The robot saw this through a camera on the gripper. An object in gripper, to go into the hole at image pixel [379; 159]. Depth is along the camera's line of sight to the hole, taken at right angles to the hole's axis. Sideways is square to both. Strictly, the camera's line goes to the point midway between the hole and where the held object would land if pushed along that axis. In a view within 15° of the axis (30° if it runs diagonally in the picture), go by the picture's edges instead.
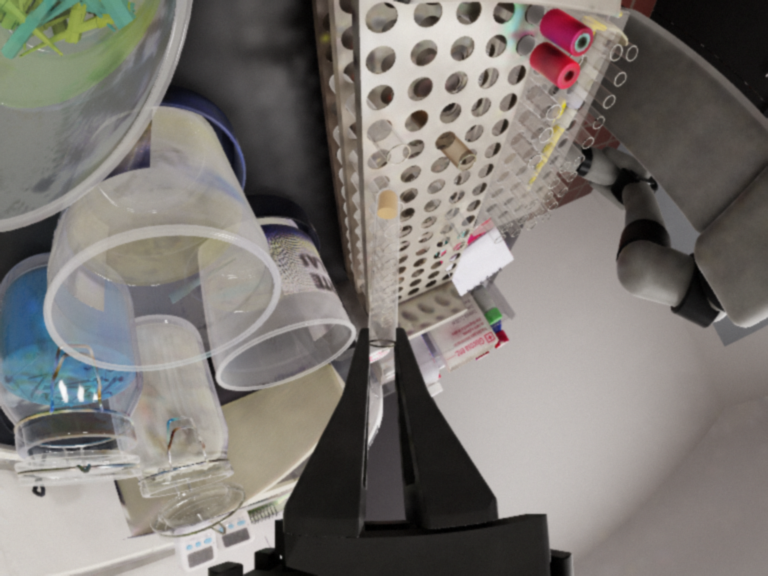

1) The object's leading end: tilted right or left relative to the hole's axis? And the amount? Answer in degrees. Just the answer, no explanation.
Right, 27°

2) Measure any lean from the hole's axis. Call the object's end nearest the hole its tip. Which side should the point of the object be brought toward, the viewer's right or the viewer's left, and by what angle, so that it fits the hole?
The viewer's left, 27°

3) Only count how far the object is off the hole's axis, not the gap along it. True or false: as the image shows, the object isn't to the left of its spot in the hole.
False

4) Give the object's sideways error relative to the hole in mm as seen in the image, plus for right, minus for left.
-5 mm

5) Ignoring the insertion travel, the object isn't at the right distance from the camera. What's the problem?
It's too far from the camera.

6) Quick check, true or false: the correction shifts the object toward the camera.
True
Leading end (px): (388, 189)
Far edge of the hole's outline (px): (383, 166)
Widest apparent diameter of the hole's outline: 26 px
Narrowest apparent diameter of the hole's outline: 17 px
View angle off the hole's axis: 49°
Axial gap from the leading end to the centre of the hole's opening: 15 mm
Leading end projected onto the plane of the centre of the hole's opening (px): (374, 170)
